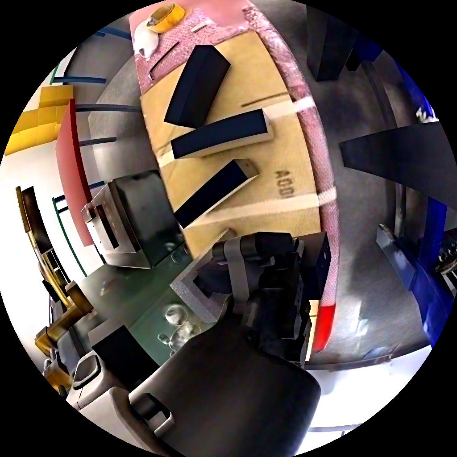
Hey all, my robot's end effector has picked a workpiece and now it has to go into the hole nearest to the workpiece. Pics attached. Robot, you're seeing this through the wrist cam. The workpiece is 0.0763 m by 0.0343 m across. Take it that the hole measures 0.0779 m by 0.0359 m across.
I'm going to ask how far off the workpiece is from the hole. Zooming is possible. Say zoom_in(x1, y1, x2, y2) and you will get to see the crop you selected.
zoom_in(140, 130, 370, 360)
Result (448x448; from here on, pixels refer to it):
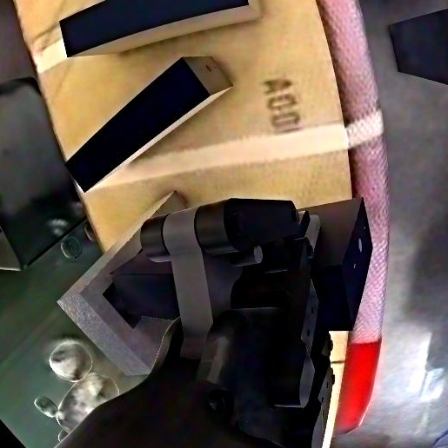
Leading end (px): [153, 268]
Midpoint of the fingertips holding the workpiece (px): [308, 262]
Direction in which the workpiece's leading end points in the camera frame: [-0.71, 0.19, 0.68]
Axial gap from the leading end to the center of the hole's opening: 15 mm
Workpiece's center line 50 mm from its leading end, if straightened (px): [202, 246]
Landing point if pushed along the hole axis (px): [140, 274]
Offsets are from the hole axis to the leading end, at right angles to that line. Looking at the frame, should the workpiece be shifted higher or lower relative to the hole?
Lower
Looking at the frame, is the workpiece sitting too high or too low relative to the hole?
Too high
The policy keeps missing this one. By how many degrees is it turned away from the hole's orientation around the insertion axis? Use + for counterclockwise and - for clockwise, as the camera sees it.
-9°
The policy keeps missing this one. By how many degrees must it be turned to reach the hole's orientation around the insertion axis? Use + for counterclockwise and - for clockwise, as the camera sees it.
9°
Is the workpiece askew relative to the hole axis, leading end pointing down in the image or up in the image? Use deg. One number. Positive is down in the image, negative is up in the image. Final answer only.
-15
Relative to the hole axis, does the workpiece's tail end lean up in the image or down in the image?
Down
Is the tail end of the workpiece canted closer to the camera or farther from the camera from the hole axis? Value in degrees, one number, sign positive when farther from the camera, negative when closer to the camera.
-8
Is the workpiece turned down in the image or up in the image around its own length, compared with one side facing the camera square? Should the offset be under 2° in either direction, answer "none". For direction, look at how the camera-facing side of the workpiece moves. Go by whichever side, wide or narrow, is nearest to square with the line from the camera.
Down
